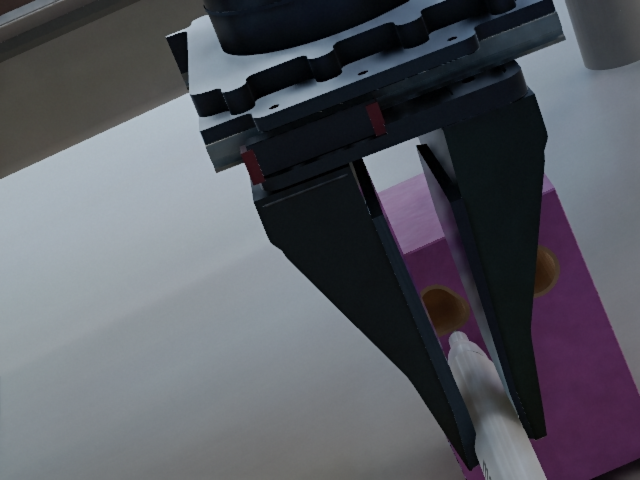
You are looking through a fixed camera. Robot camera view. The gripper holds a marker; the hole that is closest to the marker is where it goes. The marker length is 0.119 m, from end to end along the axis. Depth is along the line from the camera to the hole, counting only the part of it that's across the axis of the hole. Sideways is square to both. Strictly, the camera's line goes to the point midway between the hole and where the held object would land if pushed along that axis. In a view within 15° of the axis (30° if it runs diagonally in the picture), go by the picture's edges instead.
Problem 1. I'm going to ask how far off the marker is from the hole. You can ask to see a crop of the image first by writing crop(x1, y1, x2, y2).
crop(380, 240, 550, 410)
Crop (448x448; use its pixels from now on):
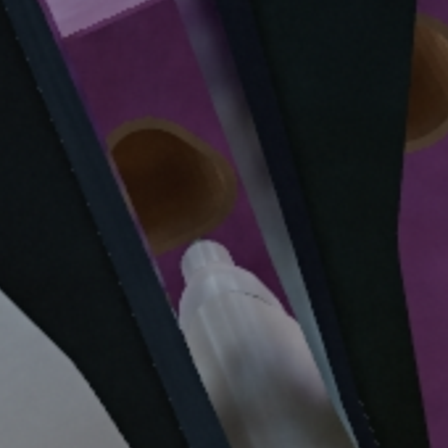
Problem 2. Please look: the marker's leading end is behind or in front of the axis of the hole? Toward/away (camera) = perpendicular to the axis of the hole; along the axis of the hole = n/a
behind
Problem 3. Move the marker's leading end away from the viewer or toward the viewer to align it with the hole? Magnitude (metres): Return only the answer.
0.0038 m toward
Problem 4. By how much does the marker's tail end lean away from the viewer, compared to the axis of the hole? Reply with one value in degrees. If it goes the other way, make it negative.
0
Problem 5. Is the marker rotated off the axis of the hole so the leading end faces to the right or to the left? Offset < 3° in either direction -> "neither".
neither
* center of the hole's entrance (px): (157, 189)
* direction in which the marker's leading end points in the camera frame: [-0.09, -0.35, 0.93]
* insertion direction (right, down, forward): [-0.09, -0.35, 0.93]
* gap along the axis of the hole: 0.0074 m
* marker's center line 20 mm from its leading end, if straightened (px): (232, 328)
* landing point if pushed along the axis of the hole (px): (186, 214)
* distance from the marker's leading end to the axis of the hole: 0.0041 m
